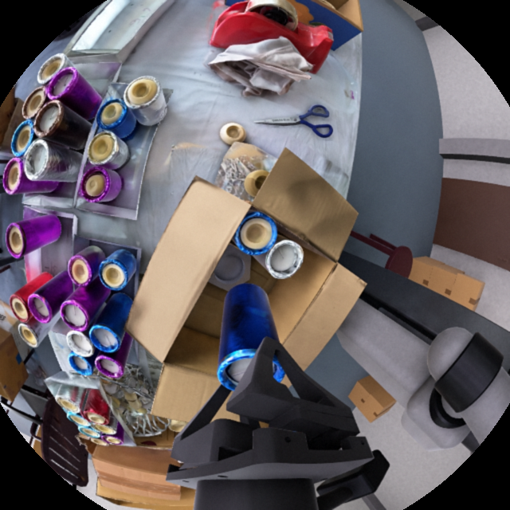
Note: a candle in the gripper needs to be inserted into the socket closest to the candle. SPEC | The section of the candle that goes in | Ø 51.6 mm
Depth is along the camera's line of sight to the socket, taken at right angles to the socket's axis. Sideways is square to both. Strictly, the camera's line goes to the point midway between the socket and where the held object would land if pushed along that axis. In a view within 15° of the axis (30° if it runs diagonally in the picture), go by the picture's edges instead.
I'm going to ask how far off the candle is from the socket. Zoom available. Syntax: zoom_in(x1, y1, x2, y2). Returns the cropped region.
zoom_in(160, 250, 320, 410)
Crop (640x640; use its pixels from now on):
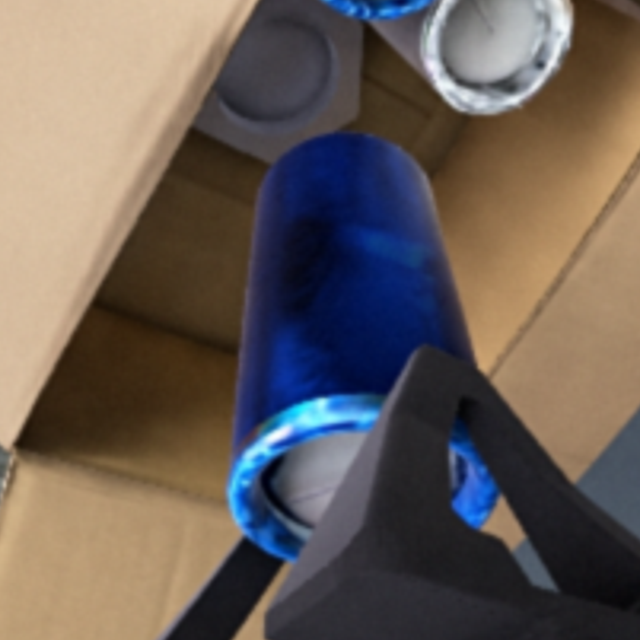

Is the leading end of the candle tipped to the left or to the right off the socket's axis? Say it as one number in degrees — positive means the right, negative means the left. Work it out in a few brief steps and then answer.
Leading end at (345, 207)
50 mm back along its center line: (352, 314)
If it were straight, that would be at (399, 304)
The difference has a component of 45.6 px to the left
At about 4.14 px/mm, that's 45.6 / 4.14 = 11.0 mm
Its back end leans asin(11.0 / 50) = 13° that way, so its leading end points to the right
So: 13

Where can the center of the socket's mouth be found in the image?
(277, 75)

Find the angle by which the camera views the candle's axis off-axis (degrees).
32 degrees

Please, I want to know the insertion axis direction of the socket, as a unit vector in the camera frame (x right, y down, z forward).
[-0.30, -0.28, 0.91]

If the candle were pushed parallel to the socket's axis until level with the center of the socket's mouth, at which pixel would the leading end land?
(277, 80)
